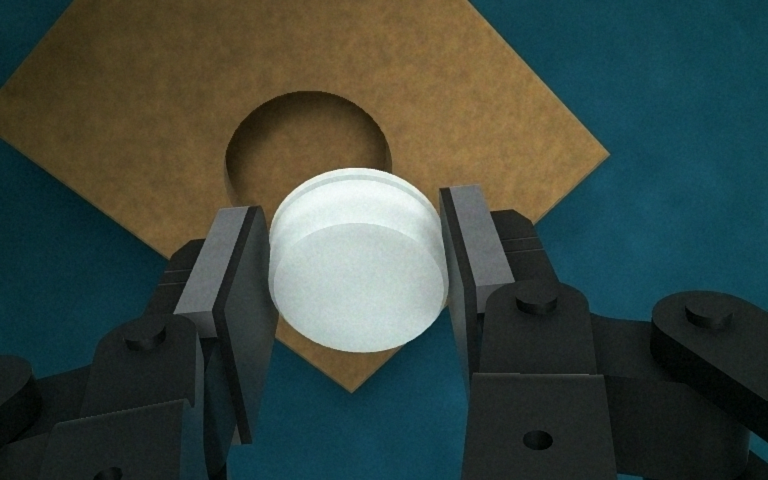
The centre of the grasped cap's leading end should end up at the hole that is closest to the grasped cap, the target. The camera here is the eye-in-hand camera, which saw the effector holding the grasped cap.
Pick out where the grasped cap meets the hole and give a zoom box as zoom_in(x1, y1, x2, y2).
zoom_in(120, 10, 540, 430)
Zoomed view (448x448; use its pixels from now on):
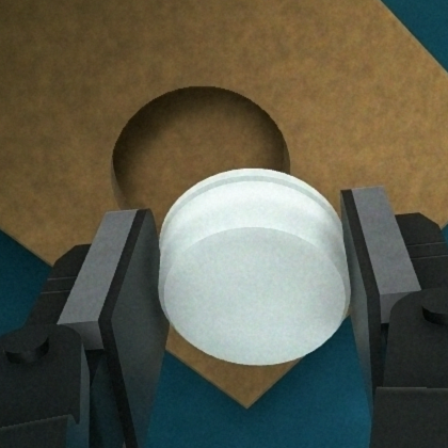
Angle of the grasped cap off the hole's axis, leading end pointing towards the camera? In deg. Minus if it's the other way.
8
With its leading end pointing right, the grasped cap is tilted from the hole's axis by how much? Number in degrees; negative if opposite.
7
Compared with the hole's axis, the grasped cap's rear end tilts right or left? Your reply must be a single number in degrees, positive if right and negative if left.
-7
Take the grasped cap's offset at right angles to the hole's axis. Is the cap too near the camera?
No
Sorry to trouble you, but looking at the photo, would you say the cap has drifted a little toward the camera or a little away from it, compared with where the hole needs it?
away
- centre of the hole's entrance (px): [201, 174]
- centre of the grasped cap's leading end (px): [252, 245]
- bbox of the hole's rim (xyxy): [110, 85, 290, 254]
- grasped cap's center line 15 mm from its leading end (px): [252, 300]
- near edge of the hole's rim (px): [183, 87]
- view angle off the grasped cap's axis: 35°
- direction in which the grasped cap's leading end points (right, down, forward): [-0.03, -0.57, 0.82]
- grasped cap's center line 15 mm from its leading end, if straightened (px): [262, 286]
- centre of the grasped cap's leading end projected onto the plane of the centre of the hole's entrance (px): [235, 178]
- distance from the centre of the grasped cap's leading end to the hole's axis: 6.9 mm
